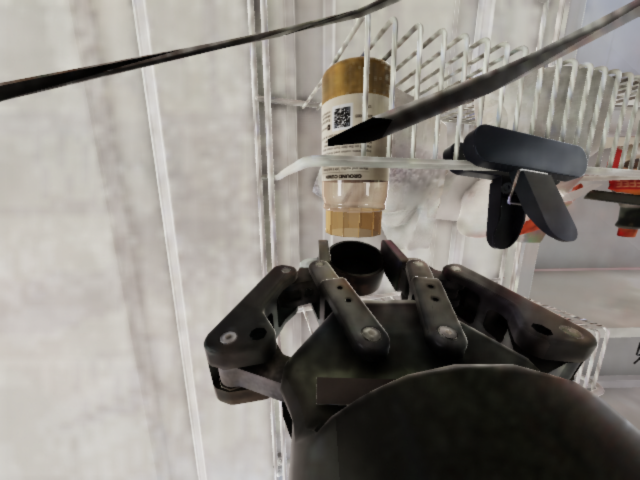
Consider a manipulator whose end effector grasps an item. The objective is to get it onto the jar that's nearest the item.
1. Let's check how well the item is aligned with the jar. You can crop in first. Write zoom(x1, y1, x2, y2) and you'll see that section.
zoom(280, 200, 400, 320)
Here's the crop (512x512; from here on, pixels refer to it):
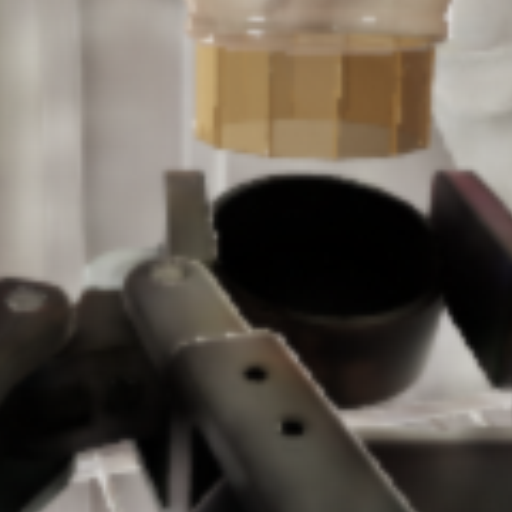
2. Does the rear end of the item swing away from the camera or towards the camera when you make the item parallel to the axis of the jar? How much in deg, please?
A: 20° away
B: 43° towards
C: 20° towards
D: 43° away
C
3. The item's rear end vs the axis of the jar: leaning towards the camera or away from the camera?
Away
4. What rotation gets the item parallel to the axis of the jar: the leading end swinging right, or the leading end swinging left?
Left
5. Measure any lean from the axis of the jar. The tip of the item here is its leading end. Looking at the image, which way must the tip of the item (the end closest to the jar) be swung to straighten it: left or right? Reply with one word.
left
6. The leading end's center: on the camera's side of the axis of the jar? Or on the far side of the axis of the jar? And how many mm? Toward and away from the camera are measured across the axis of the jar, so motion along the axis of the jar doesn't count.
Hard to tell from this view: somewhere between 4 mm to the camera's side and 13 mm to the far side. I'd look again from closer, or from another side.
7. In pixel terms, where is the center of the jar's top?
(311, 137)
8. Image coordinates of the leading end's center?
(322, 240)
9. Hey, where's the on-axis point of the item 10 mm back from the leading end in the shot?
(316, 285)
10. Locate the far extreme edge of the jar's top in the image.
(313, 119)
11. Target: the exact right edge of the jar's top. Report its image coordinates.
(430, 140)
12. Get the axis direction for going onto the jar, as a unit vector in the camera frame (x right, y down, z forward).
[0.00, -0.98, -0.21]
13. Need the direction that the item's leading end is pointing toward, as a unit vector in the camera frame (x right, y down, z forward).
[0.03, -0.84, -0.53]
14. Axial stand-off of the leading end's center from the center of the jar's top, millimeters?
19 mm
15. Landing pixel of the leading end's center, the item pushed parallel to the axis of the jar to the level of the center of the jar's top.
(326, 134)
